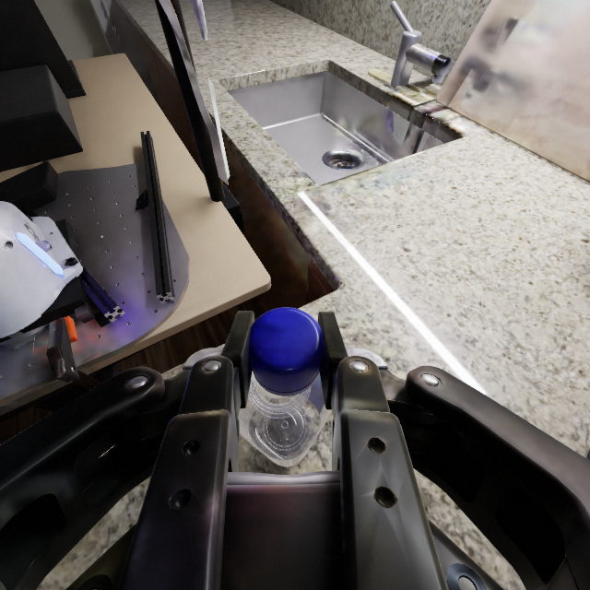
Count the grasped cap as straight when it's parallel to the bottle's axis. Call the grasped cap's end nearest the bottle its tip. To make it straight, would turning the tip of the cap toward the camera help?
No

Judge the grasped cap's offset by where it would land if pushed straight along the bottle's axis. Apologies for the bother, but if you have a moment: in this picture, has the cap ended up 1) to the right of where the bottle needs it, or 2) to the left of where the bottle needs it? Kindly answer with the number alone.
1

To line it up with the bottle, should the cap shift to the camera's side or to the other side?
the other side
